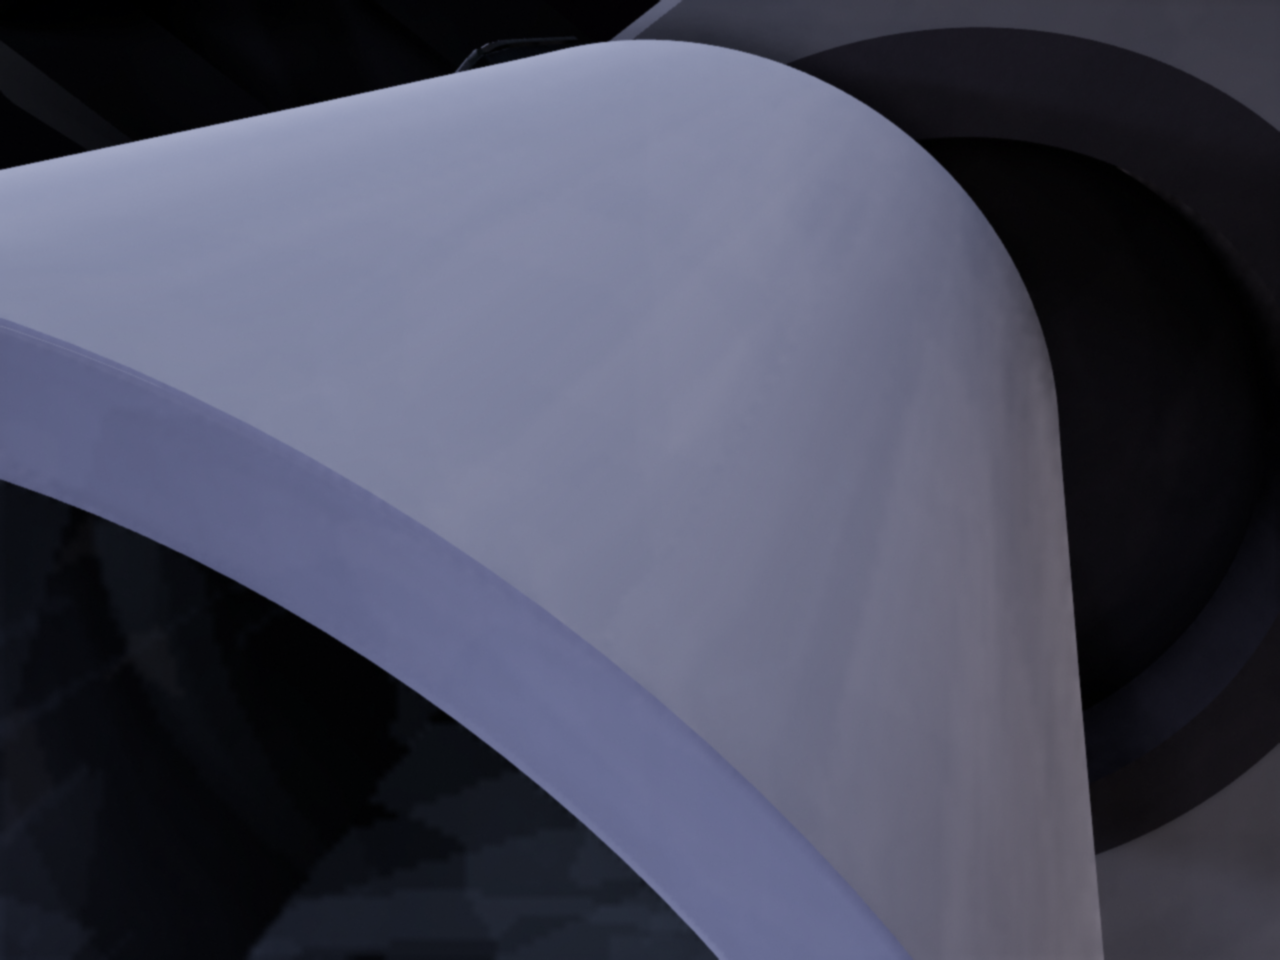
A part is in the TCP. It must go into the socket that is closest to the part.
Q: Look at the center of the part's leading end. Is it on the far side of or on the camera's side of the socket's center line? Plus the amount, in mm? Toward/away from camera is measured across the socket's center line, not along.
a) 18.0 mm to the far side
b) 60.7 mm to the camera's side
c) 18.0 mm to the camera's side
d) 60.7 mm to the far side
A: c
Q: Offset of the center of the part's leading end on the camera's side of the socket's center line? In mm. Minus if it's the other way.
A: 18.0
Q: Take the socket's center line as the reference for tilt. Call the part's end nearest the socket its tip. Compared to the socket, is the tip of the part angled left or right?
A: Right.
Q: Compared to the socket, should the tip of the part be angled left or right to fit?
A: Left.
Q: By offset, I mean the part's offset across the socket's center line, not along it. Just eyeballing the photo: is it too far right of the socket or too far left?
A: It's too far left.
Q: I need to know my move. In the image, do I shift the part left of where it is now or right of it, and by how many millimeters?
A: Right of it, 29.8 mm
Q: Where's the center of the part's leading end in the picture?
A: (654, 445)
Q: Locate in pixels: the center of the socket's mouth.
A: (932, 516)
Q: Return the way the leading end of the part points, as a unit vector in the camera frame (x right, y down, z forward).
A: [0.28, -0.39, 0.88]
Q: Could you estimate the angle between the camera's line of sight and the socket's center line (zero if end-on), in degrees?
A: 25°
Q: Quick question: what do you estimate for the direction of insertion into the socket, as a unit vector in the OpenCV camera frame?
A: [0.07, -0.37, 0.93]
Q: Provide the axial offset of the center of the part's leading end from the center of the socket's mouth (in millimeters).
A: 10.7 mm
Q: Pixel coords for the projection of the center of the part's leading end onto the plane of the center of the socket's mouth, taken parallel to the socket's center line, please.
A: (659, 413)
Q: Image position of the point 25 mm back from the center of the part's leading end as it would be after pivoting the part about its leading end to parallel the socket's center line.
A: (639, 542)
